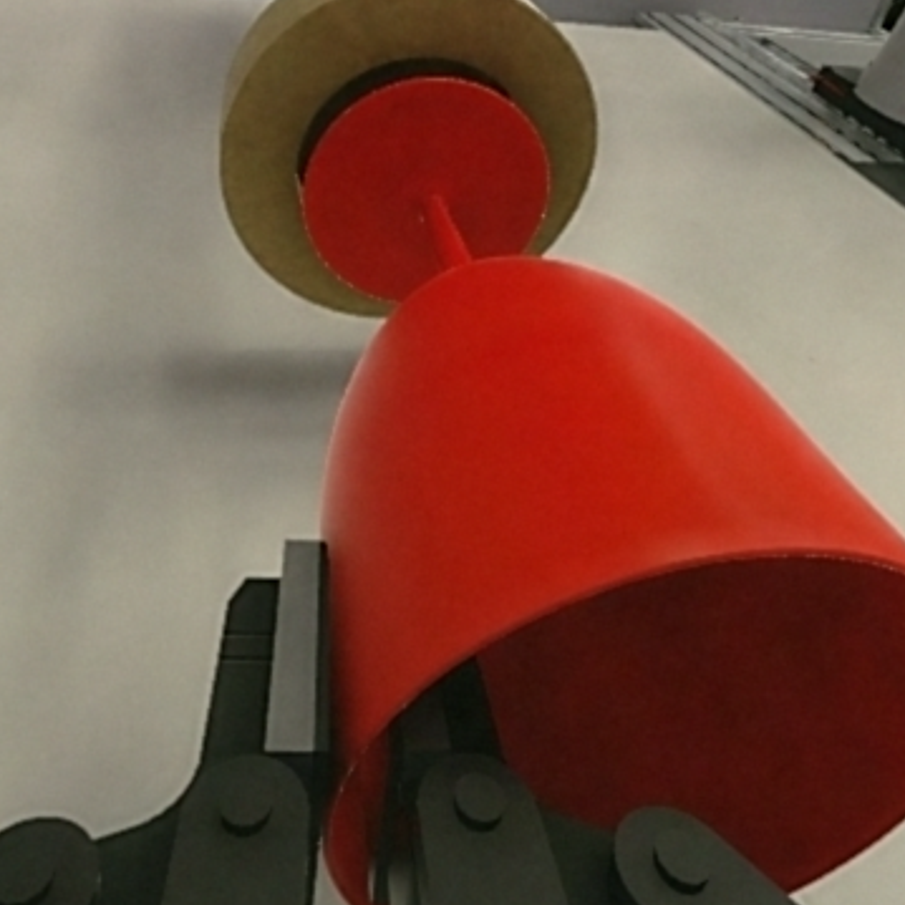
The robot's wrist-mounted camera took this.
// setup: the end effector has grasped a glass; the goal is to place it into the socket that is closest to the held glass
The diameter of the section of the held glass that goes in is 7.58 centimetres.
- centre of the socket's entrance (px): [415, 170]
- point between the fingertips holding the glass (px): [342, 626]
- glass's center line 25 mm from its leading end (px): [443, 235]
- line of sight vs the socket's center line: 31 degrees
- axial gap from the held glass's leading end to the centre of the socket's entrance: 16.5 mm
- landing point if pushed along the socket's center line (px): [416, 170]
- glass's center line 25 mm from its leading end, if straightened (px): [445, 242]
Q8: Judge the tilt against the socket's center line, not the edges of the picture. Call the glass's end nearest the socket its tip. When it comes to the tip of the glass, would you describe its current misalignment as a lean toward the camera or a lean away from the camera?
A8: Away
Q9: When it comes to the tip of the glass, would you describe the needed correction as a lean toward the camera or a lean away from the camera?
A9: Toward
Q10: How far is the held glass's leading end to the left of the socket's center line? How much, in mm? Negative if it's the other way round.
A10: -0.2
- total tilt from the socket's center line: 5 degrees
